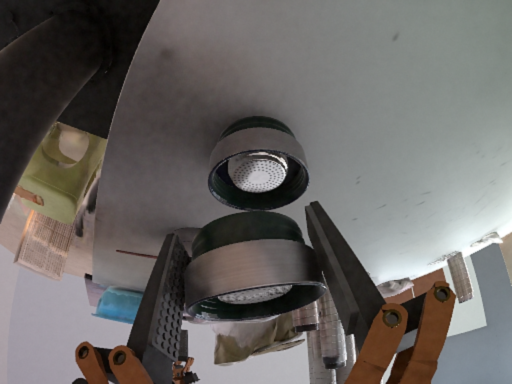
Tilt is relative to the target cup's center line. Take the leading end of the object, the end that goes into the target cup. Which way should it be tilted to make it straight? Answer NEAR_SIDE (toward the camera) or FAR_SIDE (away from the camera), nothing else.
NEAR_SIDE
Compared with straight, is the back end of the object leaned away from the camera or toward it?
Toward the camera
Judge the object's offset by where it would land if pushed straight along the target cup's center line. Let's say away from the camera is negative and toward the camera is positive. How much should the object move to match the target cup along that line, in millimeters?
-5.4 mm
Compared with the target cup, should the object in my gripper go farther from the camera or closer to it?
It should go farther from the camera.
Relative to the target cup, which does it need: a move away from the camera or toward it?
away
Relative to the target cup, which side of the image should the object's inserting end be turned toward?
Right
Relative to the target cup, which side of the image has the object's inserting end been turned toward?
Left
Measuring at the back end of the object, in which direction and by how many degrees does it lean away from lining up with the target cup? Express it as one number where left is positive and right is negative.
-6.7°
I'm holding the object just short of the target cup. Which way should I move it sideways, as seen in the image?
Right.
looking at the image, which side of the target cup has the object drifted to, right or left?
left
